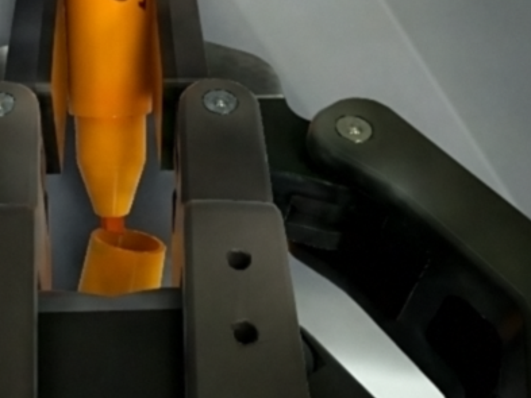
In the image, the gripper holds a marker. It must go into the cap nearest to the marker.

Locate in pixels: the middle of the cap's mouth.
(128, 239)

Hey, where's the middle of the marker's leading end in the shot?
(114, 235)

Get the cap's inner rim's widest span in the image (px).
65

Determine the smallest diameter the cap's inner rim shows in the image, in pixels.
19

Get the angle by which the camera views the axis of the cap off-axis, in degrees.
72.7

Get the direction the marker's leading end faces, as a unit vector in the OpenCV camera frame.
[0.01, 0.99, 0.15]

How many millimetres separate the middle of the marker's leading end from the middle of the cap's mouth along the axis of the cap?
1.1 mm

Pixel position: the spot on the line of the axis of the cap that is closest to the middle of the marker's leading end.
(129, 235)

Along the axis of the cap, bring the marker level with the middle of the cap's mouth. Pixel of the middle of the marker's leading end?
(113, 240)

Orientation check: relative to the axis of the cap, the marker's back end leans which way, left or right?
Left

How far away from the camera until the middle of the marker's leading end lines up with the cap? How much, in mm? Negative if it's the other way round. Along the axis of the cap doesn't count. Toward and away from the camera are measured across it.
2.4
